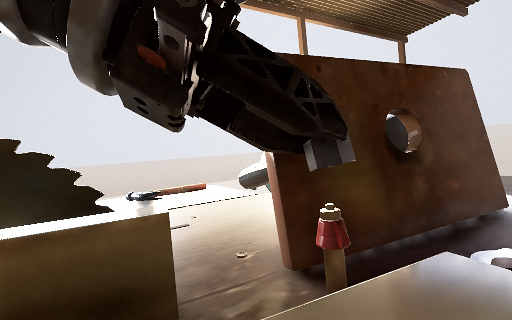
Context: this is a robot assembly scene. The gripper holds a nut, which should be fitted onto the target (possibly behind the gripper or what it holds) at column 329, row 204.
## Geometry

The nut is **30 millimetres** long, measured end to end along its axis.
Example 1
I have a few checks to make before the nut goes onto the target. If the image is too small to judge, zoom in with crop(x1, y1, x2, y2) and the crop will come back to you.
crop(290, 110, 390, 210)
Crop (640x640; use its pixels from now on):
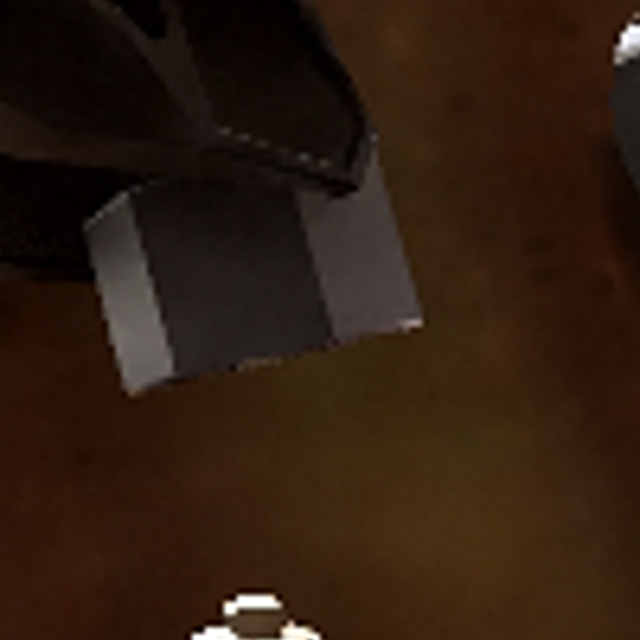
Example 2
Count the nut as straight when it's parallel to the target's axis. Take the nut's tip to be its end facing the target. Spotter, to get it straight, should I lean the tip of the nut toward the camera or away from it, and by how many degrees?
Away from the camera, 4.8°
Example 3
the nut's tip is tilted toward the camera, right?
yes
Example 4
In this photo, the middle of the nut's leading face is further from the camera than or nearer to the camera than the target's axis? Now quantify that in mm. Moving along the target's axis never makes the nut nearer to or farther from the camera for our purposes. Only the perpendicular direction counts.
Hard to tell from this view: probably between 6.0 mm nearer and 6.0 mm further. A closer look or another angle would help.
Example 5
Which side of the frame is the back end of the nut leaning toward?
Left
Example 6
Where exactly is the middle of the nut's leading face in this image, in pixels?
[270, 360]
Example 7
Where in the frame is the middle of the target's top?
[252, 602]
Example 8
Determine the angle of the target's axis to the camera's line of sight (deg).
78.1
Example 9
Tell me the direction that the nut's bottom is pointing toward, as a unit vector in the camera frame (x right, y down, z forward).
[0.23, 0.97, -0.12]
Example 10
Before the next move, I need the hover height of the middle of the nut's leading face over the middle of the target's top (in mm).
20.9
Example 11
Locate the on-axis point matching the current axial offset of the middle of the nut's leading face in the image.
[231, 362]
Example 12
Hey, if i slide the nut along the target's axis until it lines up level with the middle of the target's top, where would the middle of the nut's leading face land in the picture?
[292, 604]
